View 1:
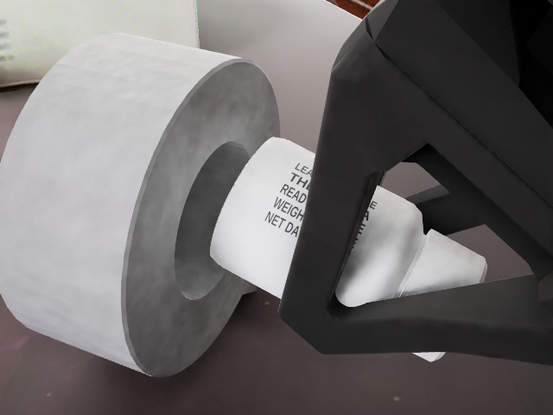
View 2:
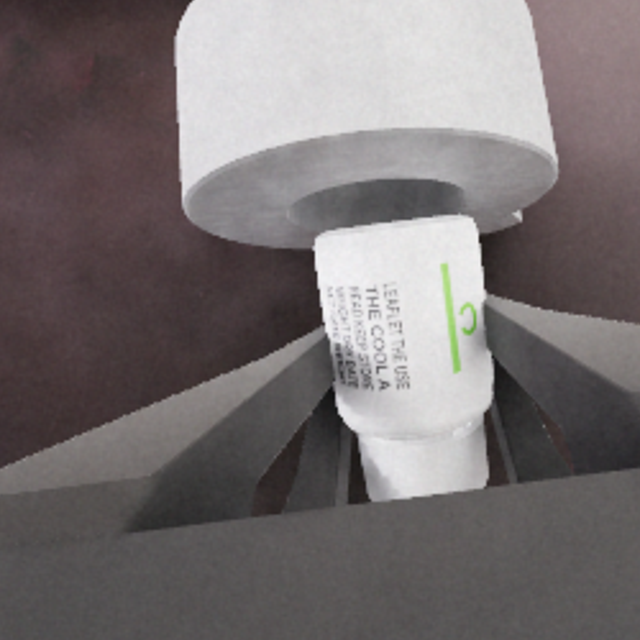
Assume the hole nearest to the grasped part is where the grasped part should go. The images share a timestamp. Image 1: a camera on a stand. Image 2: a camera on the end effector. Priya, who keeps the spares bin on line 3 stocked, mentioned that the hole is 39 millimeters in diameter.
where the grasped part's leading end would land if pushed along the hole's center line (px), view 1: [222, 190]
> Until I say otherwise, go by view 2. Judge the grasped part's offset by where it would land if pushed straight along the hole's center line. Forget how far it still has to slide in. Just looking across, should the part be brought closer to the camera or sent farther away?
farther away
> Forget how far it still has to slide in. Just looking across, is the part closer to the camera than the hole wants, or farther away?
closer
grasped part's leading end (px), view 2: [394, 222]
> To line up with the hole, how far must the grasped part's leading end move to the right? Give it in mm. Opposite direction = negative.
-2.8
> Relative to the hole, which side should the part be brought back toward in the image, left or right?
Left
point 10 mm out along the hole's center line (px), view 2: [384, 254]
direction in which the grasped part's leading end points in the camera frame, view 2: [-0.12, -0.99, -0.10]
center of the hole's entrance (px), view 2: [379, 209]
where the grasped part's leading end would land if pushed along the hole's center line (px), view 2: [391, 199]
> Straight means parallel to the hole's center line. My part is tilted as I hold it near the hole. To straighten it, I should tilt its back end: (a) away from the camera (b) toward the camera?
b
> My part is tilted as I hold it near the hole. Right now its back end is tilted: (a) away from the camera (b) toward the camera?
a
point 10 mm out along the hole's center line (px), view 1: [254, 232]
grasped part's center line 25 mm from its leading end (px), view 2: [409, 342]
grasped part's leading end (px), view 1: [241, 196]
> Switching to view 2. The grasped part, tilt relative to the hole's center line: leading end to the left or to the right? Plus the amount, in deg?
left, 0.9 degrees
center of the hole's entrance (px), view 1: [216, 221]
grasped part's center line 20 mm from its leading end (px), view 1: [317, 236]
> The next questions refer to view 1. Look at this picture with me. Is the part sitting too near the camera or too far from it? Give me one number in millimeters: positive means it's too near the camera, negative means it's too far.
+1.8 mm
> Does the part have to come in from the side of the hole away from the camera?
No
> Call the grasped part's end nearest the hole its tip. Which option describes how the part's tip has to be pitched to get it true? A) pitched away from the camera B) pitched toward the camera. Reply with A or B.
A
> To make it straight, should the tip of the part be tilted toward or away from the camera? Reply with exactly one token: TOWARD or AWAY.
AWAY
